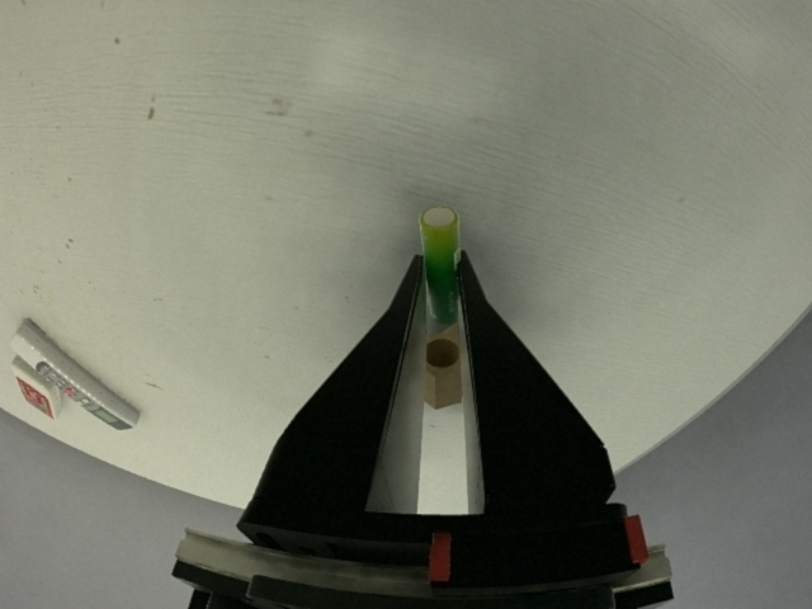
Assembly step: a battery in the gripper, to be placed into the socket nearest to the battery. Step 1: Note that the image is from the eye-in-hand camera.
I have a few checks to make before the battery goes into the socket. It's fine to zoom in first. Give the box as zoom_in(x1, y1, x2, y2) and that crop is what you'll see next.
zoom_in(330, 190, 570, 430)
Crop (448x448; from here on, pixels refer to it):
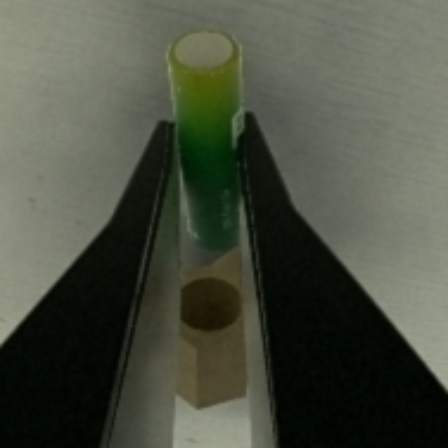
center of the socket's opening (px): (208, 303)
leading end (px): (216, 232)
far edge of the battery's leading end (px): (216, 211)
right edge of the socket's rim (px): (242, 304)
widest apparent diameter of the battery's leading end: 53 px
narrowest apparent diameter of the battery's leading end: 44 px
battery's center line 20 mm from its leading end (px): (212, 163)
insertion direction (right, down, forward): [0.06, 0.71, 0.70]
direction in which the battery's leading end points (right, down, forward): [0.12, 0.59, 0.80]
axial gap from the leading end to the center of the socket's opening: 23.3 mm
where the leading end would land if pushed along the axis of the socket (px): (215, 309)
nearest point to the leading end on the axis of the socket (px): (209, 226)

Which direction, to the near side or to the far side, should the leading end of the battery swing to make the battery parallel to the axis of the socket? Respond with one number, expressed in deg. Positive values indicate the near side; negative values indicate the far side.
9

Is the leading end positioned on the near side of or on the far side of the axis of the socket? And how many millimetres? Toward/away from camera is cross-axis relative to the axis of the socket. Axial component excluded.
1.5 mm to the near side

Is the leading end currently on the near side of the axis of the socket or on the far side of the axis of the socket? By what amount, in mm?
1.5 mm to the near side

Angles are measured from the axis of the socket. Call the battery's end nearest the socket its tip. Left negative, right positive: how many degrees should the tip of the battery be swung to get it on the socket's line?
-3°

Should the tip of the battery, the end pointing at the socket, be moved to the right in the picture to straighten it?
No
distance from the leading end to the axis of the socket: 2.1 mm
